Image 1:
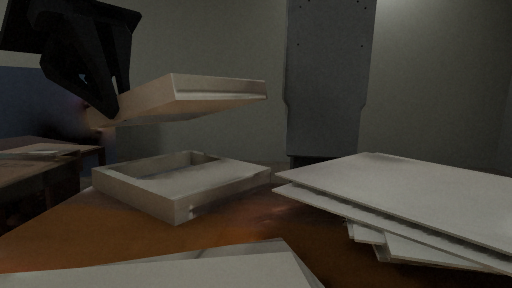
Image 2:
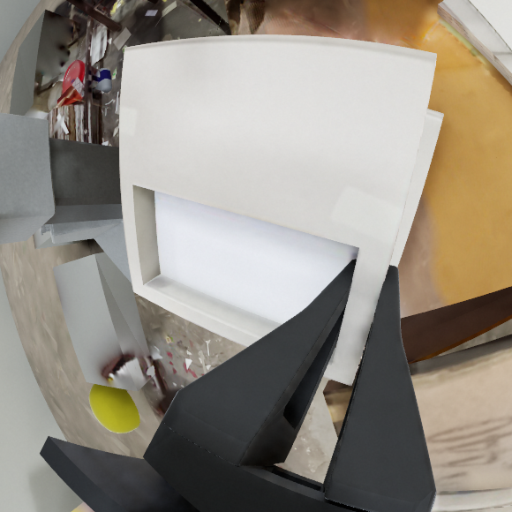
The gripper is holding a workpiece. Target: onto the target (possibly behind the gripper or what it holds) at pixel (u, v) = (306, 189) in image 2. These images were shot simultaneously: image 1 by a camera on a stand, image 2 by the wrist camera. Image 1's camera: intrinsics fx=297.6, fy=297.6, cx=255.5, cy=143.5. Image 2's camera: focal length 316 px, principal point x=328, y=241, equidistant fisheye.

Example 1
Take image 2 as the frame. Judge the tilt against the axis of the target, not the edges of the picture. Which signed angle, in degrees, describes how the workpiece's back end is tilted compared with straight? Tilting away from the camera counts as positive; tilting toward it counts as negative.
+2°

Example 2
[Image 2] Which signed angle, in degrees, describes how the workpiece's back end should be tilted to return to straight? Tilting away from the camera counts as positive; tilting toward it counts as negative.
-2°

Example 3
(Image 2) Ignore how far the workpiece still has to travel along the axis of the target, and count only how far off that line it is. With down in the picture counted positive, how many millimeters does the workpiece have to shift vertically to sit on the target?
-6.3 mm

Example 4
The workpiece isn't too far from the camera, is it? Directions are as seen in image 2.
Yes, it is.

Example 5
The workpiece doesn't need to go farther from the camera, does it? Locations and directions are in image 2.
No, it doesn't.

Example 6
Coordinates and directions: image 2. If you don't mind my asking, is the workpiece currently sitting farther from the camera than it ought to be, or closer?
farther

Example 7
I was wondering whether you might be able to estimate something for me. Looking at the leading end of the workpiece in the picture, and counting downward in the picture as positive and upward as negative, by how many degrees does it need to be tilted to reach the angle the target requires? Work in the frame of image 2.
+15°

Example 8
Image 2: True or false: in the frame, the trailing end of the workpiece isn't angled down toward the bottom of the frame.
False

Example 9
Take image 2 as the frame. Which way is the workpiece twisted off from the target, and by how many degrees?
Counterclockwise, 3°
